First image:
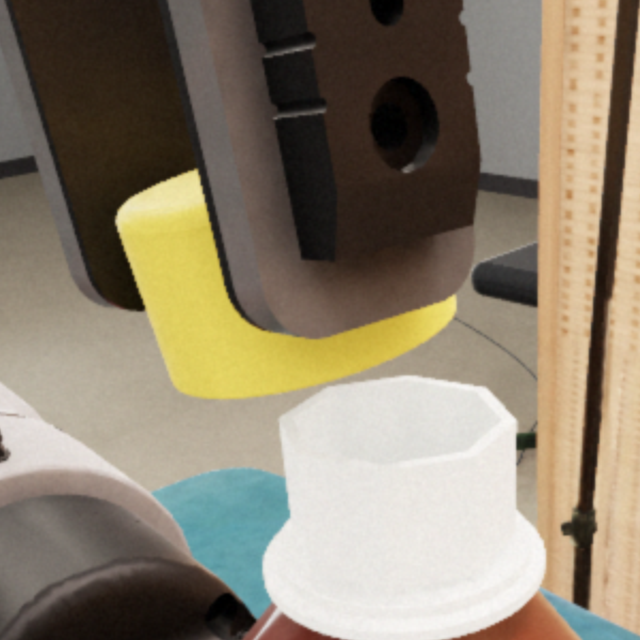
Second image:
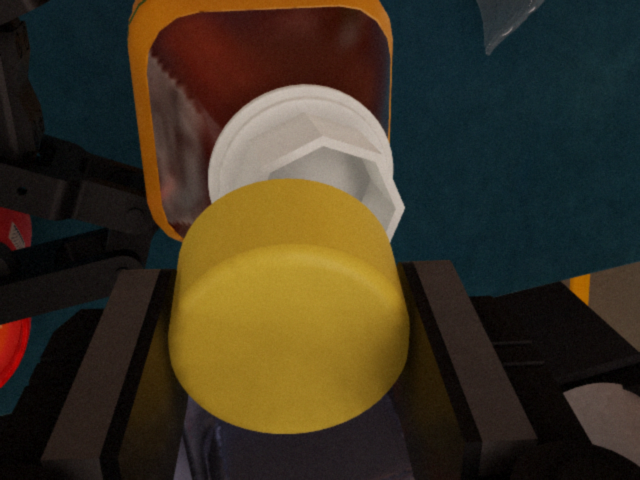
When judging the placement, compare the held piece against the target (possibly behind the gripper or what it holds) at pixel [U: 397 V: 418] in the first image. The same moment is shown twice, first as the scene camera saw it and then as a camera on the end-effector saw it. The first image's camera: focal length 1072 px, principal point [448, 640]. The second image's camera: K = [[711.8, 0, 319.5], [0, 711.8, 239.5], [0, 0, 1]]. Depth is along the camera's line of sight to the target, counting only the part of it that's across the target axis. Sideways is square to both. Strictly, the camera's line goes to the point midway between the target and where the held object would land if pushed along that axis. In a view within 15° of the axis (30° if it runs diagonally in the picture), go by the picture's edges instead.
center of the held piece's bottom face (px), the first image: [314, 339]
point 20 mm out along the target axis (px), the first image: [386, 224]
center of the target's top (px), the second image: [325, 216]
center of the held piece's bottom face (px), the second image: [286, 272]
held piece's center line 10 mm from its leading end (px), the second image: [289, 316]
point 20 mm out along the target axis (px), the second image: [359, 276]
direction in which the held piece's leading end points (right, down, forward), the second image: [-0.07, -0.54, 0.84]
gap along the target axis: 7.9 mm
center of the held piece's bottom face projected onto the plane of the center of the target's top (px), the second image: [277, 249]
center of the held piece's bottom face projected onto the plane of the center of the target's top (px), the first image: [321, 410]

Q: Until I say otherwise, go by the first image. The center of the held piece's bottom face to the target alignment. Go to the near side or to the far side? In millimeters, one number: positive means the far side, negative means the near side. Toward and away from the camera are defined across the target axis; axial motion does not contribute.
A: -3.6

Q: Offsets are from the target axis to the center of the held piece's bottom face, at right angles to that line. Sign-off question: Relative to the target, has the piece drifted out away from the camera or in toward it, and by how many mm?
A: Out away from the camera, 3.6 mm

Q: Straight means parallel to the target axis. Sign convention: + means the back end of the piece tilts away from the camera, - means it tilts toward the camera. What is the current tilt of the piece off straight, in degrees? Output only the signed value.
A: +3

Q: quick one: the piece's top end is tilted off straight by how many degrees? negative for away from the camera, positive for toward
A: -3°

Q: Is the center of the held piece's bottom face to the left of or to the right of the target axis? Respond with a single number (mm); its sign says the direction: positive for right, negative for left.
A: -8.1

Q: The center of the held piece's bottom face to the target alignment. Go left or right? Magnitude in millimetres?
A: right, 8.1 mm

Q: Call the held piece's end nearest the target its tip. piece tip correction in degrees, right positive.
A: -11

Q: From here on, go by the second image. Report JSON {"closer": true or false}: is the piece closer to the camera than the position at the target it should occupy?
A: {"closer": false}

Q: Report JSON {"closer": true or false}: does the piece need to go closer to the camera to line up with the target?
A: {"closer": true}
